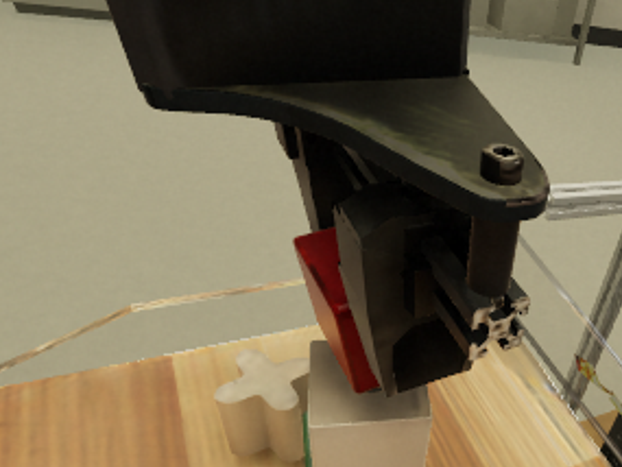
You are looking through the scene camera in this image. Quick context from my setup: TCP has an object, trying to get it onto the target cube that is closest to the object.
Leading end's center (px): x=391, y=339
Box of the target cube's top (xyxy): [307, 336, 434, 427]
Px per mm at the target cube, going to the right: 4.0
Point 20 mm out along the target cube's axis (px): x=369, y=317
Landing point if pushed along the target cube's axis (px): x=390, y=354
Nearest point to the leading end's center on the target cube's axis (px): x=369, y=361
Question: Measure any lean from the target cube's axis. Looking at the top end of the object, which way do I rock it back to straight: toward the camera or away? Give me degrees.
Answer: Away from the camera, 4°
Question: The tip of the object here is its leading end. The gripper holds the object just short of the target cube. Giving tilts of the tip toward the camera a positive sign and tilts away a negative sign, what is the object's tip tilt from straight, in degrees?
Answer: -4°
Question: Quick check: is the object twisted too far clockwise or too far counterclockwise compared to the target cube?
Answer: counterclockwise
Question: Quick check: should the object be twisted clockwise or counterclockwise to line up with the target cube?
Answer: clockwise
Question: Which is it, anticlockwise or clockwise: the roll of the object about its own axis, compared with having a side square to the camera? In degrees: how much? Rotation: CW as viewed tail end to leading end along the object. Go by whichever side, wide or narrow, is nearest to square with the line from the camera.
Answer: Anticlockwise, 16°
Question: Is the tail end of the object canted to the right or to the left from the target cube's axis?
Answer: Left
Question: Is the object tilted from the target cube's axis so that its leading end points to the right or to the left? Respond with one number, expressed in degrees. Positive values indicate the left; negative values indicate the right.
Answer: -8
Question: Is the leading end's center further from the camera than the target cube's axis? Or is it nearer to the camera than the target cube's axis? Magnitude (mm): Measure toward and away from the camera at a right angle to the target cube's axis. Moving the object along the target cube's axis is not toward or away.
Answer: Further, 8.7 mm
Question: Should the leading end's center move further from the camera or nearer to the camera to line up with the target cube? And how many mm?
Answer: Nearer, 8.7 mm
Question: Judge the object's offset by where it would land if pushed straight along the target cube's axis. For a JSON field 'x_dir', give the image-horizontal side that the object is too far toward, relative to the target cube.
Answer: right
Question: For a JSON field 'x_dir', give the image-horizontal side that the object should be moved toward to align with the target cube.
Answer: left
